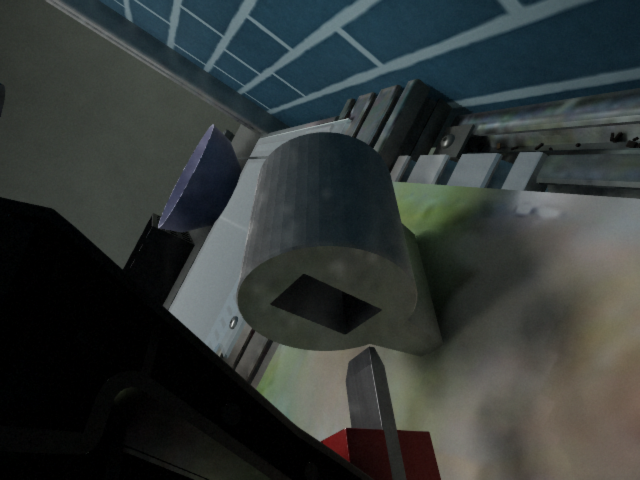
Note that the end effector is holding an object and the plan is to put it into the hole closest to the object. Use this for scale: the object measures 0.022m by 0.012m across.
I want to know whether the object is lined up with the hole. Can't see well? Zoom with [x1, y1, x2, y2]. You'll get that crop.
[120, 120, 480, 480]
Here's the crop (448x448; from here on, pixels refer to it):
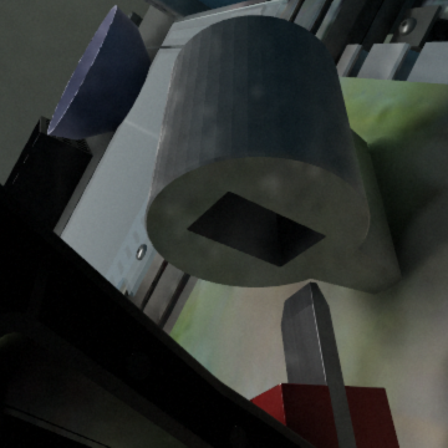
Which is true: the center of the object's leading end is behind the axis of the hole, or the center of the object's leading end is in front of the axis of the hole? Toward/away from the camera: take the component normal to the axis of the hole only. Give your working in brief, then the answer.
Leading end at (300, 291), hole at (257, 232)
Gap along the axis ≈ 11.0 mm
Pushed straight in, it lands at (296, 245)
Its miss has a component of 14.4 px away from the viewer
Scale that way ≈ 2.64 px/mm
Offset = 14.4 / 2.64 = 5.5 mm
Answer: Behind
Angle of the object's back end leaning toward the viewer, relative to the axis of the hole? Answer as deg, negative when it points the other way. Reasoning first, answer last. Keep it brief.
Leading end at (300, 291)
20 mm back along its center line: (317, 400)
If it were straight, that would be at (309, 397)
The difference has a component of 3.6 px away from the viewer
At about 1.89 px/mm, that's 3.6 / 1.89 = 1.9 mm
Its back end leans asin(1.9 / 20) = 5° that way, so its leading end points toward the viewer
Answer: -5
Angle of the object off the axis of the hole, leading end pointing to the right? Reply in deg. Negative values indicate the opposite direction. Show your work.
Leading end at (300, 291)
20 mm back along its center line: (317, 400)
If it were straight, that would be at (309, 397)
The difference has a component of 8.3 px to the right
At about 5.74 px/mm, that's 8.3 / 5.74 = 1.4 mm
Its back end leans asin(1.4 / 20) = 4° that way, so its leading end points to the left
Answer: -4
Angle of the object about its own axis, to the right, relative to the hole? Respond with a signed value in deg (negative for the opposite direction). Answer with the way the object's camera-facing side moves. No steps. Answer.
-9
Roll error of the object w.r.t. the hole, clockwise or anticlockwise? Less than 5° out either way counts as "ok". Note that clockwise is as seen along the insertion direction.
Anticlockwise
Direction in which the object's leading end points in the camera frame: [-0.08, -0.77, 0.64]
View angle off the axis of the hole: 55°
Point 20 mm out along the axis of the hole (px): (259, 324)
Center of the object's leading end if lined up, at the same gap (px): (258, 279)
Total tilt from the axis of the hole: 7°
